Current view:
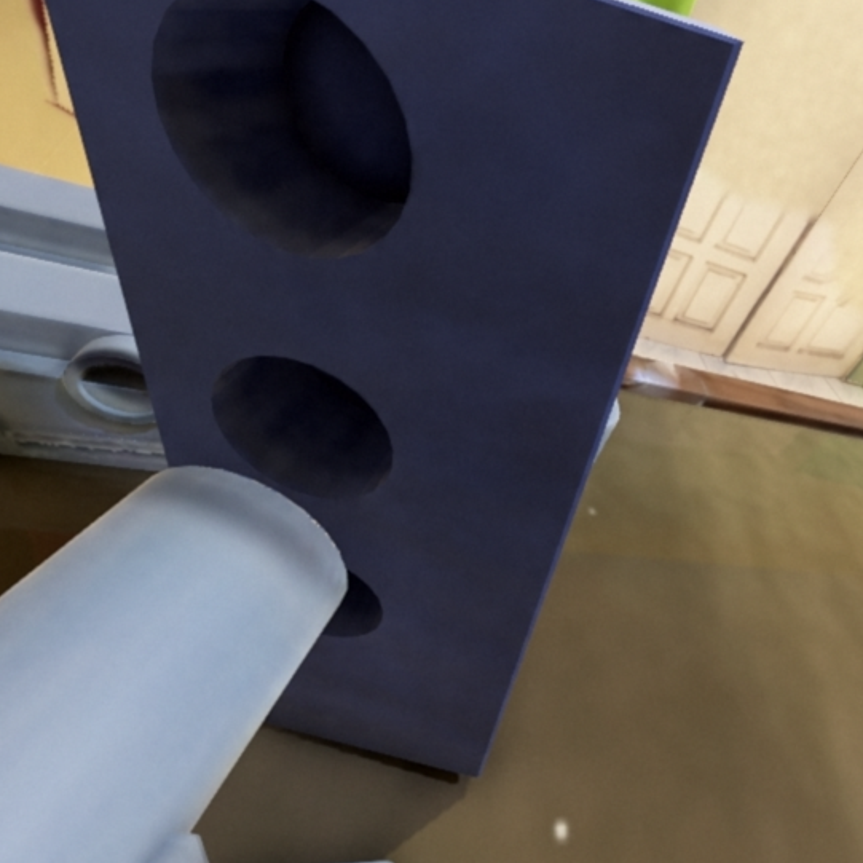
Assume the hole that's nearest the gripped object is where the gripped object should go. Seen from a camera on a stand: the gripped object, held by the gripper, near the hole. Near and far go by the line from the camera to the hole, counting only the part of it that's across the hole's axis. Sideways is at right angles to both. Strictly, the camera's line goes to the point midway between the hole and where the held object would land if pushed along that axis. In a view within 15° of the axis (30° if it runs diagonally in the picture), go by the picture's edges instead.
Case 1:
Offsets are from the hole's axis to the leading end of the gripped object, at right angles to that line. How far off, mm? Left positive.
-3 mm
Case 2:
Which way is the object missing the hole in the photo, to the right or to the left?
It's missing it to the right.
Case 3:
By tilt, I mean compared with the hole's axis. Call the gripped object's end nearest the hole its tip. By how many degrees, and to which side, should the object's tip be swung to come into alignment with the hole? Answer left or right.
2.9 degrees, left
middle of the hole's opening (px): (303, 433)
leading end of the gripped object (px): (248, 544)
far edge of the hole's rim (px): (267, 477)
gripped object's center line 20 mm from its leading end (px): (63, 750)
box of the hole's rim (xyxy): [210, 355, 393, 499]
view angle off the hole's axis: 52.6°
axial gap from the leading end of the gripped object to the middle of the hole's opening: 16 mm
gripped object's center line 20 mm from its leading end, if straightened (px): (77, 755)
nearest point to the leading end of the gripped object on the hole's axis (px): (215, 531)
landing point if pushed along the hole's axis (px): (329, 445)
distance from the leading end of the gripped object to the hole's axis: 4 mm
